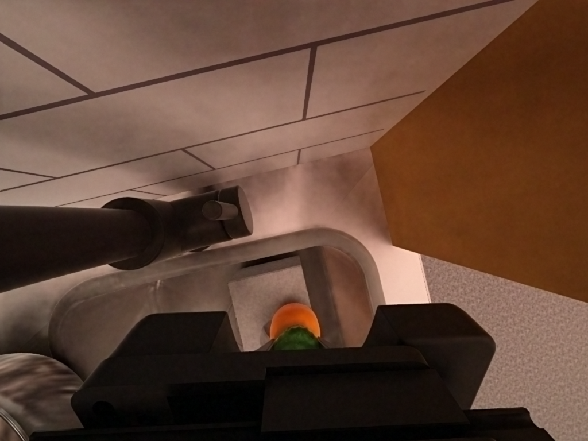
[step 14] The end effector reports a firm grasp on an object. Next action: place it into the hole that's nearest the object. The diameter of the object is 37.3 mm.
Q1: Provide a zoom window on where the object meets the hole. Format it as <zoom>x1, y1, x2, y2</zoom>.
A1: <zoom>220, 250, 380, 410</zoom>
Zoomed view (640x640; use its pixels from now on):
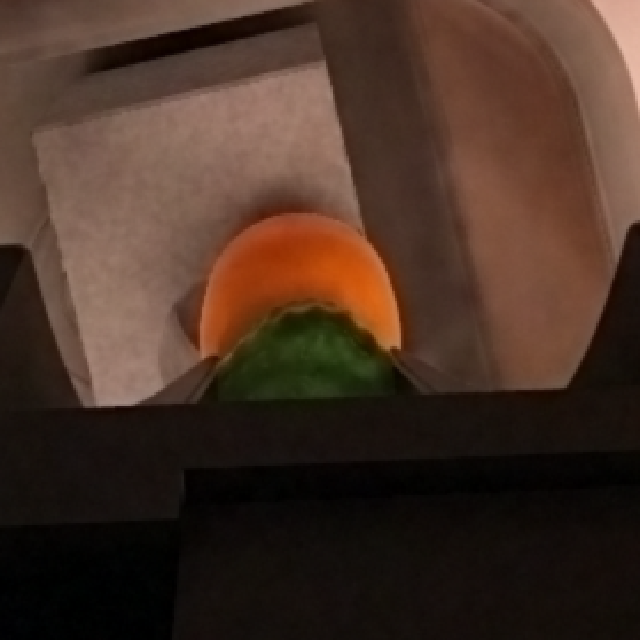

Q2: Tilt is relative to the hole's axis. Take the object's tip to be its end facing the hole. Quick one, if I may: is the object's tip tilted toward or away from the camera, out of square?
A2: Away

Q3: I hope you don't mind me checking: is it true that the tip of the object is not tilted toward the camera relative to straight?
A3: Yes

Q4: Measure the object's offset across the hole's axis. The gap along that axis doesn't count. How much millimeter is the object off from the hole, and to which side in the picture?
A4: 10.1 mm to the right

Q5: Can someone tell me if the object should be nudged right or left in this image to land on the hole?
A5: It should be nudged left.

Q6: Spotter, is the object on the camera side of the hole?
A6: Yes

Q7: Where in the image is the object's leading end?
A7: (299, 304)

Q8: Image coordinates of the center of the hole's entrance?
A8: (249, 355)

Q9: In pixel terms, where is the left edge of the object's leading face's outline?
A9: (205, 303)

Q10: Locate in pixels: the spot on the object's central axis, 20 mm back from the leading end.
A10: (300, 354)

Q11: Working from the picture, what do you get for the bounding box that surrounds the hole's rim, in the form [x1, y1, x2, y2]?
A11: [158, 265, 339, 444]

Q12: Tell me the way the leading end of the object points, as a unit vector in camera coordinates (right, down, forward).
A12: [-0.01, 0.05, 1.00]

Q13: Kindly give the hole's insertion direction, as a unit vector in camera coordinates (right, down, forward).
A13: [-0.02, -0.02, 1.00]

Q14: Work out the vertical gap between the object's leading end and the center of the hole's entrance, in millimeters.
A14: 10.1

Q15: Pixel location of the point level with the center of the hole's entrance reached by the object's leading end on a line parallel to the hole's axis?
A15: (298, 279)
